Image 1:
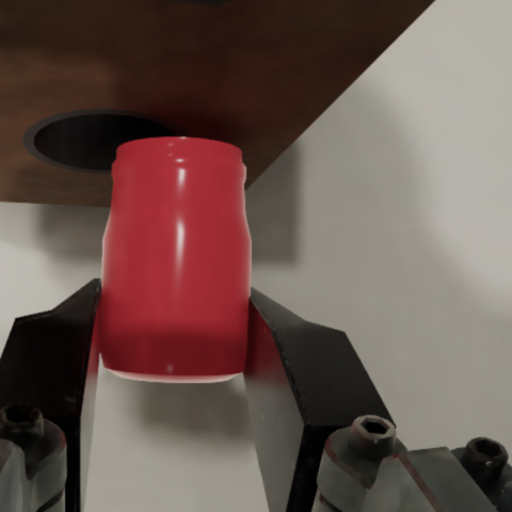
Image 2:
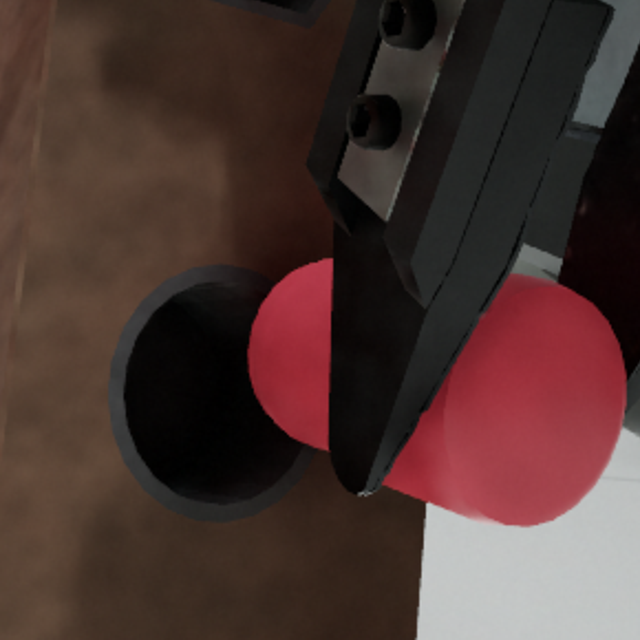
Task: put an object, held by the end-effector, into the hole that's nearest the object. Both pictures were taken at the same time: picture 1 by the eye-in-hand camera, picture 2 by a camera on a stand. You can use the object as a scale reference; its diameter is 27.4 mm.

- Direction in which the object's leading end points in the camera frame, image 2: [-0.49, -0.08, 0.87]
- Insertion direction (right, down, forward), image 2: [-0.50, 0.08, 0.86]
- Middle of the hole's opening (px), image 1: x=107, y=145
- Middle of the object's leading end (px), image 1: x=179, y=151
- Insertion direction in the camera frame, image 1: [0.02, -0.99, 0.15]

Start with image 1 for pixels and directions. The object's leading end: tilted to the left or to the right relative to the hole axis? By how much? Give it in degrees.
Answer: 1° right

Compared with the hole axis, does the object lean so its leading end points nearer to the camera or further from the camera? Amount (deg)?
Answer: 9° nearer

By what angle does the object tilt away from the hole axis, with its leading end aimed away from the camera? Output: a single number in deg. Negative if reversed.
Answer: -9
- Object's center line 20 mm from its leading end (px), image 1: x=176, y=257
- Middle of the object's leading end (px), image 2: x=323, y=348
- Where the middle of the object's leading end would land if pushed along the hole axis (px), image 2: x=309, y=349

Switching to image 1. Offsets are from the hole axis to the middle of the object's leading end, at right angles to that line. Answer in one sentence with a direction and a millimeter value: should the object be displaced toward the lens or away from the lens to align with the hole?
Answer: It should be displaced 5.0 mm away from the lens.

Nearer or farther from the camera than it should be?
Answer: nearer
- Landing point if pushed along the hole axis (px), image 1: x=179, y=136
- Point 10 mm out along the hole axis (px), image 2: x=265, y=393
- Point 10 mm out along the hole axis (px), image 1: x=105, y=192
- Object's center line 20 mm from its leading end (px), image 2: x=418, y=374

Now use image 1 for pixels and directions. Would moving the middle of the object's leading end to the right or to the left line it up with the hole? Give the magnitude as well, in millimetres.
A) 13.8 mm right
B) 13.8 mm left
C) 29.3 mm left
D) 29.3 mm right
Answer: B

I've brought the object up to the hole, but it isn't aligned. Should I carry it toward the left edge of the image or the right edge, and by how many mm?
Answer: The left edge, 13.8 mm
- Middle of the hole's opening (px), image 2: x=223, y=392
